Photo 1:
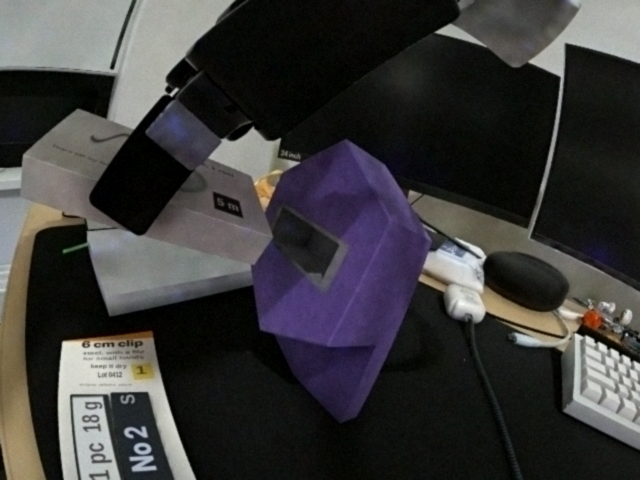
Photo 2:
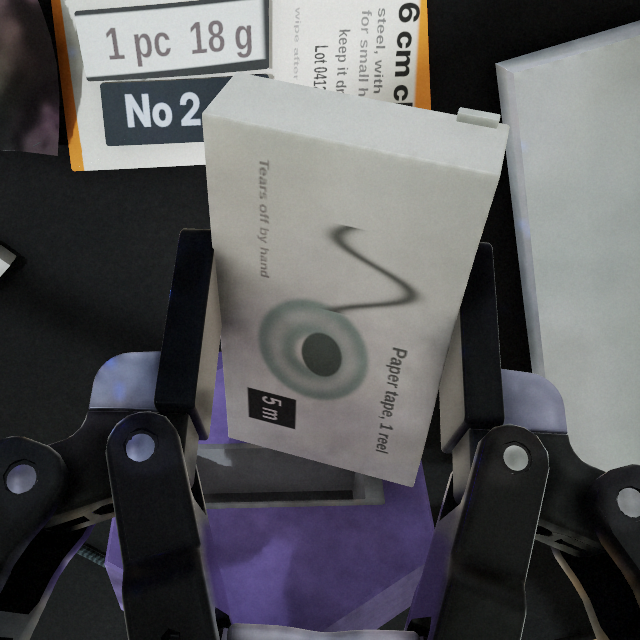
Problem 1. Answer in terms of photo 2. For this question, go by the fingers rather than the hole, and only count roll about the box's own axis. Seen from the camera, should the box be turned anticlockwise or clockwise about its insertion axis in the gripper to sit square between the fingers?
Anticlockwise

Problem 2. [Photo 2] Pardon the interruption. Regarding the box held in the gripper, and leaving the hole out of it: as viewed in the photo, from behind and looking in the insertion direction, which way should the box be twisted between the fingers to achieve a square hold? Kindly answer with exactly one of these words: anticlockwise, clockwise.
anticlockwise

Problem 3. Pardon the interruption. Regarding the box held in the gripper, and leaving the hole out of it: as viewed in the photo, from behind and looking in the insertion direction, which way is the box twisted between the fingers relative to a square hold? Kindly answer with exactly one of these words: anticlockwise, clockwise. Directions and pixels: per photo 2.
clockwise

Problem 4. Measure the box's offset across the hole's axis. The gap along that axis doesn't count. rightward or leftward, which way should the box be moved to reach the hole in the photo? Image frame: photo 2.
leftward

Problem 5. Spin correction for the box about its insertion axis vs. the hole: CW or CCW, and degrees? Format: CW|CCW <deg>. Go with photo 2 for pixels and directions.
CCW 19

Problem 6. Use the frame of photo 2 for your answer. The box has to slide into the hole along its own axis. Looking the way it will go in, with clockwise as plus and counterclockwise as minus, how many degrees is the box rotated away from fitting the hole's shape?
+19°

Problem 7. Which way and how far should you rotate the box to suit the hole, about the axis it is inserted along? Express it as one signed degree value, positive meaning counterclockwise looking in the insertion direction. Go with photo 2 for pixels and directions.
+19°
